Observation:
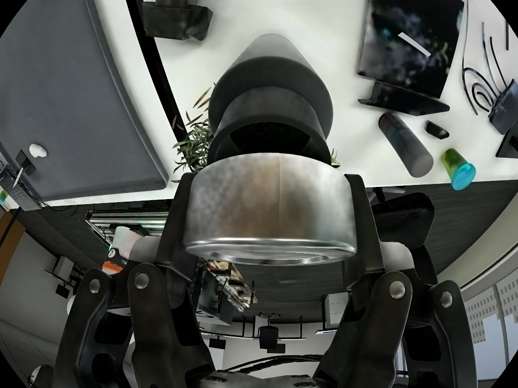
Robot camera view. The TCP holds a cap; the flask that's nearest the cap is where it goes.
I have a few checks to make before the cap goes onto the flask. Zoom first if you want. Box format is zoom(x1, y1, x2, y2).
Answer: zoom(150, 60, 390, 300)
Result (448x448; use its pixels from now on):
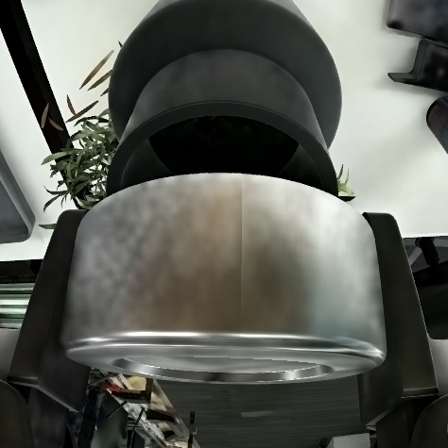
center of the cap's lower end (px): (225, 255)
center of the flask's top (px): (221, 208)
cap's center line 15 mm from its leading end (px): (223, 331)
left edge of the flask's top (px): (105, 205)
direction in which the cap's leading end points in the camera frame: [0.05, -0.91, 0.40]
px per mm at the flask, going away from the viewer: 3.6
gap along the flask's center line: 10.5 mm
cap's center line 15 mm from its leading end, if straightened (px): (223, 321)
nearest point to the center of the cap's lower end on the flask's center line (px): (219, 245)
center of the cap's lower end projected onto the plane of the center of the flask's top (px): (226, 219)
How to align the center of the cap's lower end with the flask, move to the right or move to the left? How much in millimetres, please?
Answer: 1.2 mm left
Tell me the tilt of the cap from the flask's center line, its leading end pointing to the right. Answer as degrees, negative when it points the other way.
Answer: 0
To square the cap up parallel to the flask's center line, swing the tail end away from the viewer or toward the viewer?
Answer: toward
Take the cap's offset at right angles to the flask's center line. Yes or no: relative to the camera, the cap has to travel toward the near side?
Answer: Yes
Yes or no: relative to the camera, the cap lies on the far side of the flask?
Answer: Yes
